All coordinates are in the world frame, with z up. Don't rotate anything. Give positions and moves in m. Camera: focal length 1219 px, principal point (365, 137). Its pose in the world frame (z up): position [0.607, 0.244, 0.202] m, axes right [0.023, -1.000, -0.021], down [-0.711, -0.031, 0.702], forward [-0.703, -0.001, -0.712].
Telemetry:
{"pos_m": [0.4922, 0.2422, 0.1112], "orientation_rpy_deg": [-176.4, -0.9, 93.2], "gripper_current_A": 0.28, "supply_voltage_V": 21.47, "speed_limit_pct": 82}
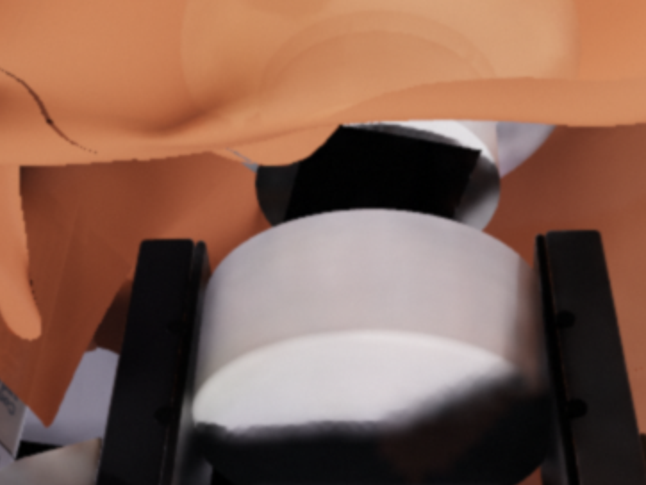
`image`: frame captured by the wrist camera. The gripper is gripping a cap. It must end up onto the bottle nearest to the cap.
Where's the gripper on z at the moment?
0.1112
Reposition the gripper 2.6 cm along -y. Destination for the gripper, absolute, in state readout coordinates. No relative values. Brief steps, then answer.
Now at [0.4922, 0.2422, 0.1112]
Move by [0.0000, -0.0260, 0.0000]
x: 0.4922 + 0.0000 = 0.4922
y: 0.2422 - 0.0260 = 0.2162
z: 0.1112 + 0.0000 = 0.1112
Answer: [0.4922, 0.2162, 0.1112]
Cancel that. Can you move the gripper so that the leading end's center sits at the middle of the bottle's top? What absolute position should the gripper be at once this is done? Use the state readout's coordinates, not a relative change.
[0.4925, 0.2422, 0.0918]
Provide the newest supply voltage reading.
21.47 V
